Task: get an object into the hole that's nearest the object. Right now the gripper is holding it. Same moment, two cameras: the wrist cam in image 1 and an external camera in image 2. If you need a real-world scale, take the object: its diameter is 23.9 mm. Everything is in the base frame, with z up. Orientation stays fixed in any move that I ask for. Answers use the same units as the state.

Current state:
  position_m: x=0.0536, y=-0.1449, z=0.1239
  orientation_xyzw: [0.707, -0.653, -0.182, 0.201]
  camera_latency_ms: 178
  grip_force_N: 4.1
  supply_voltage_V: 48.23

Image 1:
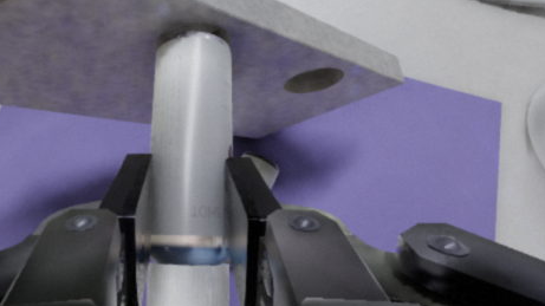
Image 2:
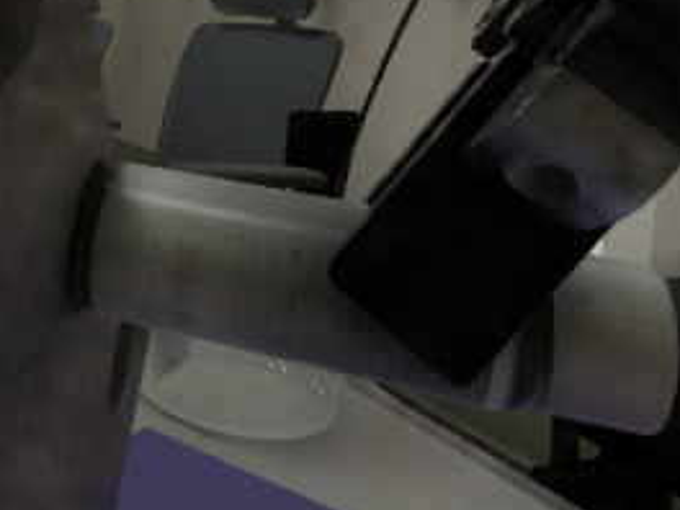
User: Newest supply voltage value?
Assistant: 48.23 V

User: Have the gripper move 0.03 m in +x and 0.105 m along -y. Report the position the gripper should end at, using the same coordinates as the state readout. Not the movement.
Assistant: x=0.0836, y=-0.2499, z=0.1239
